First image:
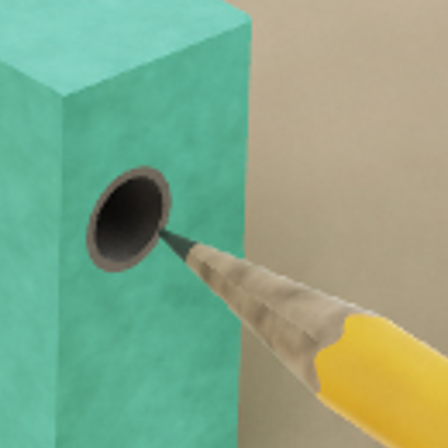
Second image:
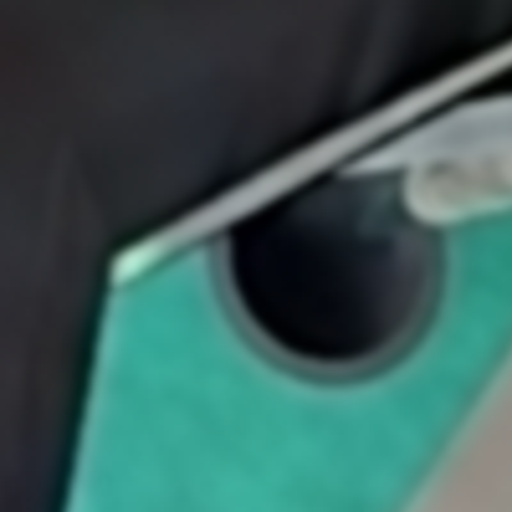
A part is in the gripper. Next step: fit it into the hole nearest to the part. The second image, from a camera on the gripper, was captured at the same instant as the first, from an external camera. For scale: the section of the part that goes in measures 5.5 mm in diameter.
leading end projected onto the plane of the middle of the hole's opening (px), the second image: (318, 257)
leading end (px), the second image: (364, 230)
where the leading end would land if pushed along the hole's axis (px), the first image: (131, 215)
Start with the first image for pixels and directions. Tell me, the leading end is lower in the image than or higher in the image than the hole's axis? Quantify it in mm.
0.3 mm higher
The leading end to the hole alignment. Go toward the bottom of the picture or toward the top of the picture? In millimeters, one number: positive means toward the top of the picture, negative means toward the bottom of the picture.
-0.3
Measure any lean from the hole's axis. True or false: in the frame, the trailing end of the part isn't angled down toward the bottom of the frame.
False
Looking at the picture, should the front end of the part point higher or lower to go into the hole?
lower
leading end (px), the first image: (159, 231)
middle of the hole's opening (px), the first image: (128, 219)
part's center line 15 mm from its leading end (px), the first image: (305, 328)
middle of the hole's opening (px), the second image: (327, 254)
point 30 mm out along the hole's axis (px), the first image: (434, 389)
